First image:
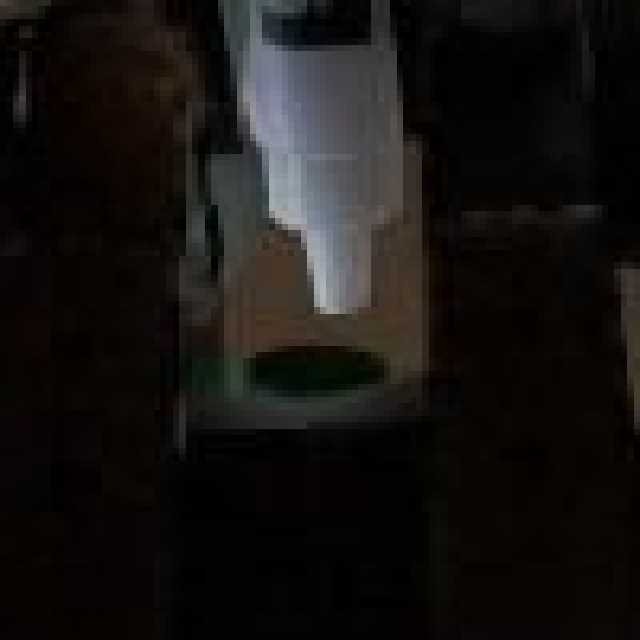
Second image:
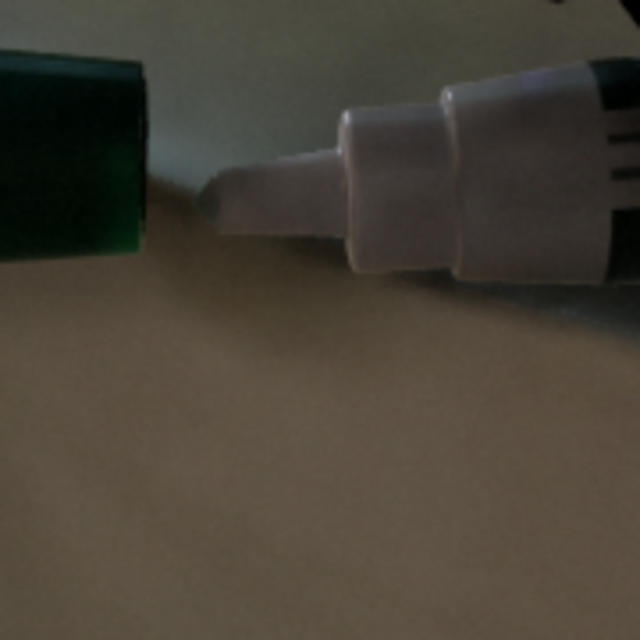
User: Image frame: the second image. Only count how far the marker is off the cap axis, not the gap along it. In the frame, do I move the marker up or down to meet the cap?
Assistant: up
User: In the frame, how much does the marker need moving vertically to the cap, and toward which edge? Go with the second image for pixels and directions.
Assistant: 3.5 mm, toward the top edge
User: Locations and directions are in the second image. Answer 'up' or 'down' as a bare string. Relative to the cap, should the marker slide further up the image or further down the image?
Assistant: up
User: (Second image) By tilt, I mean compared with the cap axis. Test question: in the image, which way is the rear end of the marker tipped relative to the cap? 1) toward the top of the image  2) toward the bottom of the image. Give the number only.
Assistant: 1
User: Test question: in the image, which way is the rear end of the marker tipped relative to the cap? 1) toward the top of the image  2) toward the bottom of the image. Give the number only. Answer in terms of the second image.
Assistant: 1
